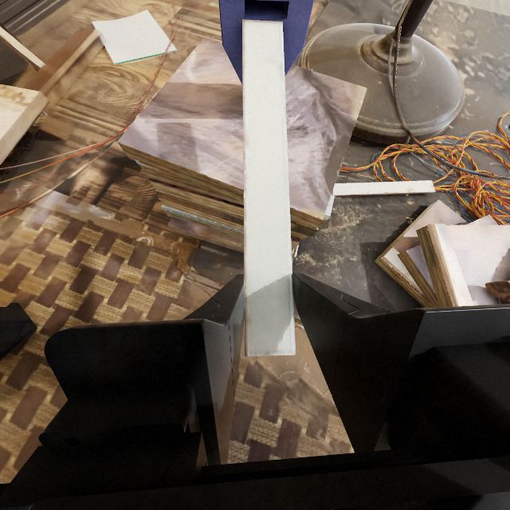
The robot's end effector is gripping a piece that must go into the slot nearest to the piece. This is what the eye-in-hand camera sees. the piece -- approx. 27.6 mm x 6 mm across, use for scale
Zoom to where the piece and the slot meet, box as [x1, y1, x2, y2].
[190, 0, 380, 190]
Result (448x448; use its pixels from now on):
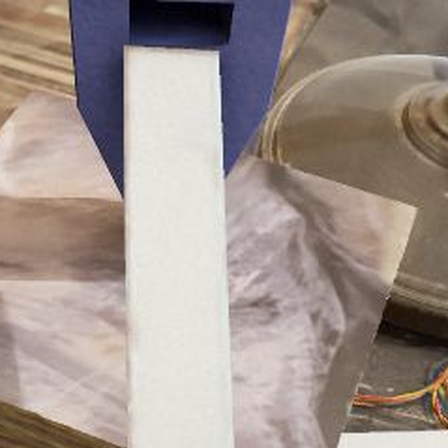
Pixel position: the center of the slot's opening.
[180, 24]
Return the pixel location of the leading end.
[170, 61]
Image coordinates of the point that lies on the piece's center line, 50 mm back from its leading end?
[174, 212]
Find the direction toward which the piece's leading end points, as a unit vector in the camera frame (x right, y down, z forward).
[-0.02, -0.99, 0.12]
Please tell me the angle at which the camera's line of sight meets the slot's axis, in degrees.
22°
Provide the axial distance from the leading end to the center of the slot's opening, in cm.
0.72 cm
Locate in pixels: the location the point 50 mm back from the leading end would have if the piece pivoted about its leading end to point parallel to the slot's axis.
[189, 174]
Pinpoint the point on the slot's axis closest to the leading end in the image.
[183, 38]
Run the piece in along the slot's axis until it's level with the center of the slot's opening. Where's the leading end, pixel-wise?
[168, 47]
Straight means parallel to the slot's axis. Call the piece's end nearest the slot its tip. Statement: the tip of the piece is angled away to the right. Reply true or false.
true
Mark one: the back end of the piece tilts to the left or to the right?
left
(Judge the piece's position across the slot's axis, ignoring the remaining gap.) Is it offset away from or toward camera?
Away
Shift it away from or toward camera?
Toward
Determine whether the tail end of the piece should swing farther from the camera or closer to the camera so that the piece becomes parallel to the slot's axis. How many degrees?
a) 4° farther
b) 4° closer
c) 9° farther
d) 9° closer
d
